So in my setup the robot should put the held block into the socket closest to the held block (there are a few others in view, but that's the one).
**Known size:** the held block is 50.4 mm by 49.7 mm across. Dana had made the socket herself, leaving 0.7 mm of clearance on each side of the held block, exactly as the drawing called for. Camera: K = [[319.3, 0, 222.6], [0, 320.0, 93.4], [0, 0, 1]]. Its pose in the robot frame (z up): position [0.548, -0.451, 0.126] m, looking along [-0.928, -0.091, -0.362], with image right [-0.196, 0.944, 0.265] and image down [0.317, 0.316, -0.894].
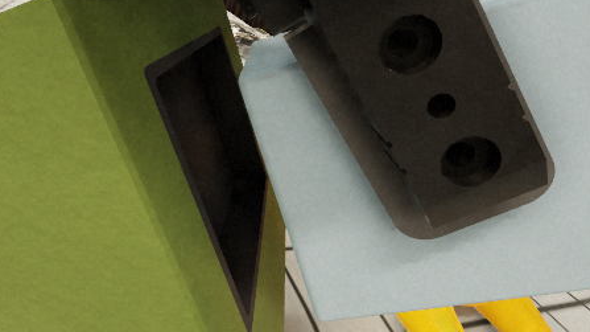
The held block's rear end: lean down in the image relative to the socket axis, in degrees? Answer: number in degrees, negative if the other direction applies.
-3

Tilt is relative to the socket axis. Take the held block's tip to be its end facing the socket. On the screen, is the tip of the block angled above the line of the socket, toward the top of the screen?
No

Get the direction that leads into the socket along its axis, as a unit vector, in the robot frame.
[0.00, -0.83, -0.56]

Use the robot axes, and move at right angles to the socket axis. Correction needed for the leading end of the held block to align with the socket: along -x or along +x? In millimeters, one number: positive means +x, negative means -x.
-0.5

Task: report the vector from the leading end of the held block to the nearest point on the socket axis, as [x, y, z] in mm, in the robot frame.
[-0.5, -1.9, 2.8]

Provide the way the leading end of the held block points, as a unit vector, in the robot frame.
[0.08, -0.82, -0.57]

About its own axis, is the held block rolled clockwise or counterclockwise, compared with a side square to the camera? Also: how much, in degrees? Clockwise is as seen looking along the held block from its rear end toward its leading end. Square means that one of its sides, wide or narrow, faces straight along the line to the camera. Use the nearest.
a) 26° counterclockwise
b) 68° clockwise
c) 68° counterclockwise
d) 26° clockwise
a

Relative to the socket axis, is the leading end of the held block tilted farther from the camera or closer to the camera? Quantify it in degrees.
closer, 4°

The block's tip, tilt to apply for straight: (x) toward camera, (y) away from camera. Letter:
y

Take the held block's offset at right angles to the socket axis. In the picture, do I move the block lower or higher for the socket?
Move it higher in the picture.

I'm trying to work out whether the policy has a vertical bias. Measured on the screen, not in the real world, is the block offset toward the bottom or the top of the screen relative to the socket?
Bottom

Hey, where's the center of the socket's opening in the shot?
(231, 146)

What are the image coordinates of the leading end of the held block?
(276, 151)

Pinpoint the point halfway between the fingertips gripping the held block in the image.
(392, 121)

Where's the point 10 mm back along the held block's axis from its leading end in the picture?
(317, 141)

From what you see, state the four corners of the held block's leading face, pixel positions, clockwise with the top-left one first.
(250, 39), (294, 184), (318, 329), (235, 78)

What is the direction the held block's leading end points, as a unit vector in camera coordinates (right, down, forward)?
[-0.94, 0.27, 0.20]

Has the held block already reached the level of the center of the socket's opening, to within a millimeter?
no

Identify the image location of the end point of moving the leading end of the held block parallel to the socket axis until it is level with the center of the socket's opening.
(235, 159)

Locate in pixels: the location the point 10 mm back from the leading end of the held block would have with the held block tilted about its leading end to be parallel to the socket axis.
(317, 143)
